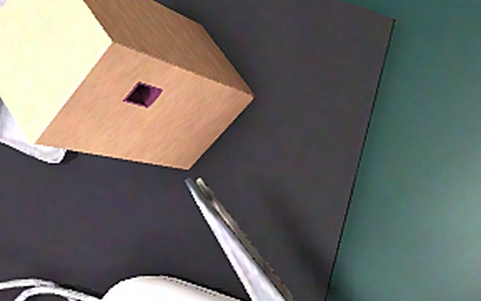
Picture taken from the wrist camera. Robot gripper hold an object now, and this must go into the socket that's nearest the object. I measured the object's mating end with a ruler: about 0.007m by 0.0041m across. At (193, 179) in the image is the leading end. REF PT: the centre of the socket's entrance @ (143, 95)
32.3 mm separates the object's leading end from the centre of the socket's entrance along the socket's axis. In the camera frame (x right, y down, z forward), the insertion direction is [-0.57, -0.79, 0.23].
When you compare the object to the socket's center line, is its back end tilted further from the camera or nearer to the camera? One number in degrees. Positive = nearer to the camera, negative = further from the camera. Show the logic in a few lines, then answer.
If it were straight, the object would be seen about 63° from end-on
It's seen about 73° from end-on
Its back end leans 73 - 63 = 10° further from the camera, so its leading end points nearer to the camera
=> -10
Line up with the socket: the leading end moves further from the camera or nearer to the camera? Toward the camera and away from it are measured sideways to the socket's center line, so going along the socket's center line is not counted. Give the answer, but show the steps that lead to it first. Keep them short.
Leading end at (193, 179), socket at (143, 95)
Gap along the axis ≈ 32.3 mm
Pushed straight in, it lands at (134, 94)
Its miss has a component of 6.0 px nearer to the camera
Scale that way ≈ 2.11 px/mm
Offset = 6.0 / 2.11 = 2.8 mm
=> further
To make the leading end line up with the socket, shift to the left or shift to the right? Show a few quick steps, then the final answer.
Leading end at (193, 179), socket at (143, 95)
Gap along the axis ≈ 32.3 mm
Pushed straight in, it lands at (134, 94)
Its miss has a component of 7.2 px to the left
Scale that way ≈ 3.47 px/mm
Offset = 7.2 / 3.47 = 2.1 mm
=> right
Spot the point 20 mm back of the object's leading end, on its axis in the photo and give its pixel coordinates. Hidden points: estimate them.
(233, 238)
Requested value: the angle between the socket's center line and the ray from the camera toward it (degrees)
56
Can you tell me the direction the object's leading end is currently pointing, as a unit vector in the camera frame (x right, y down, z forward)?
[-0.56, -0.83, 0.06]
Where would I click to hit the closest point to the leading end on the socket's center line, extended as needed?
(202, 178)
